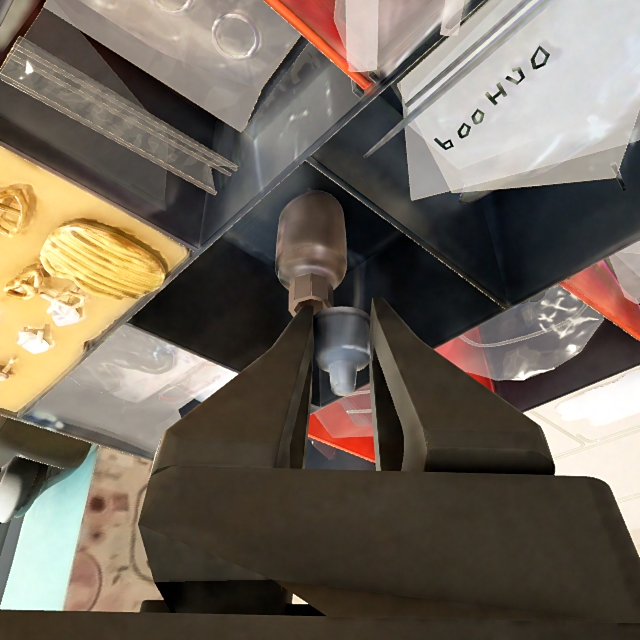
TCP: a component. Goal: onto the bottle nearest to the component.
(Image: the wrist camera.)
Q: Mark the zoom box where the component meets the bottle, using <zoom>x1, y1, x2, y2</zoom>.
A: <zoom>250, 270, 430, 450</zoom>
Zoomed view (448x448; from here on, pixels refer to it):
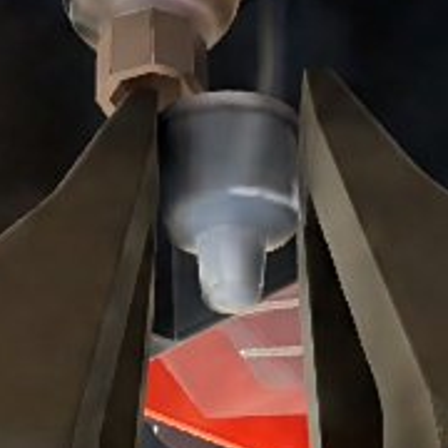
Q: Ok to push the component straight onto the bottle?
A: Not yet. Tilt the component's back end 7° toward the camera, pivoting on its leading end. Shift the component 0.82 cm left and 0.14 cm toward the camera. Then push it straight on.
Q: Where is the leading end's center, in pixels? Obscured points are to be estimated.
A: [225, 126]
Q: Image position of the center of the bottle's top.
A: [152, 99]
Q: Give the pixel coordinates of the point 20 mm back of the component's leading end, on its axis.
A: [230, 288]
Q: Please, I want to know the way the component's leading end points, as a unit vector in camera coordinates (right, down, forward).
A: [-0.01, -0.86, 0.50]
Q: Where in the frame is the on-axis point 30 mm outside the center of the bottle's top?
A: [155, 329]
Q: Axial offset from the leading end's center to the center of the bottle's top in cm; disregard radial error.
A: 0.32 cm
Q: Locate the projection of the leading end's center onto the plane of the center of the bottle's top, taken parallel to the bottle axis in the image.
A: [224, 104]
